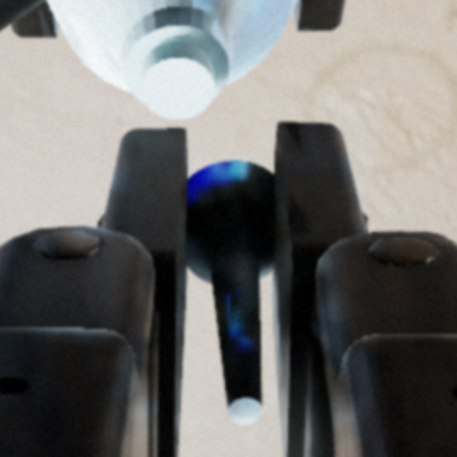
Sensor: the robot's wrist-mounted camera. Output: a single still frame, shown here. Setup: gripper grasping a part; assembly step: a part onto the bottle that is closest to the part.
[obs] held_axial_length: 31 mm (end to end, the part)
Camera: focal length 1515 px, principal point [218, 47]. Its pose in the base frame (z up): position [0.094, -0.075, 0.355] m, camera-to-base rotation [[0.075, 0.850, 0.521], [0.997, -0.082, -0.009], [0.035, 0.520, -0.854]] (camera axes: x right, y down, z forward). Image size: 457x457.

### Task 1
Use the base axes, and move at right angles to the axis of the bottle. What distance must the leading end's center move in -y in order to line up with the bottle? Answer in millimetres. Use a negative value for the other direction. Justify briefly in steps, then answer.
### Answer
Move right ≈ -5.4 mm, along [0.04, 1.00, 0.00]
Move away from the camera ≈ 1.8 mm, along [1.00, -0.04, 0.00]
y: -5.4 × 1.0 + 1.8 × -0.04 = -5.5 mm
So: 5.5
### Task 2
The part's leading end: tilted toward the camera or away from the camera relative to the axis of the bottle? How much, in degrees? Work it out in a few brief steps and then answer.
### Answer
Leading end at [231, 213]
30 mm back along its center line: [246, 406]
If it were straight, that would be at [245, 422]
The difference has a component of 15.2 px toward the camera
At about 8.29 px/mm, that's 15.2 / 8.29 = 1.8 mm
Its back end leans asin(1.8 / 30) = 3° that way, so its leading end points away from the camera
So: 3 degrees away
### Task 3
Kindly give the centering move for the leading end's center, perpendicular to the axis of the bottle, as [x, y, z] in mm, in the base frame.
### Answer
[1.6, -5.5, 0.0]
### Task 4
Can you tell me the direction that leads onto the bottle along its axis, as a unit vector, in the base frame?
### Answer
[0.00, 0.00, -1.00]
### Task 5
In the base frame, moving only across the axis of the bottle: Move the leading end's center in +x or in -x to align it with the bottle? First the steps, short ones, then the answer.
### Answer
Move right ≈ -5.4 mm, along [0.04, 1.00, 0.00]
Move away from the camera ≈ 1.8 mm, along [1.00, -0.04, 0.00]
x: -5.4 × 0.04 + 1.8 × 1.0 = 1.6 mm
So: +x
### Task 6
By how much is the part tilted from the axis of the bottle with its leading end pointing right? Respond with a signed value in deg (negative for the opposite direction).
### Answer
0
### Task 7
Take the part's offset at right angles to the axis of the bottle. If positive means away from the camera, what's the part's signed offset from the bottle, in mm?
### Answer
-1.8 mm
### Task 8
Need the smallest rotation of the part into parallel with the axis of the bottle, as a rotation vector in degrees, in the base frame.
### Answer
[0, 3, 0]
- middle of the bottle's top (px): [177, 89]
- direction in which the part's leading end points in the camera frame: [-0.04, -0.47, 0.88]
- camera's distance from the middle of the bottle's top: 18.3 cm
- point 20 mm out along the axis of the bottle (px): [179, 188]
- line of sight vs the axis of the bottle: 33 degrees
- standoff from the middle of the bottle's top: 27.2 mm
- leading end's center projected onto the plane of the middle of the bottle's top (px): [221, 74]
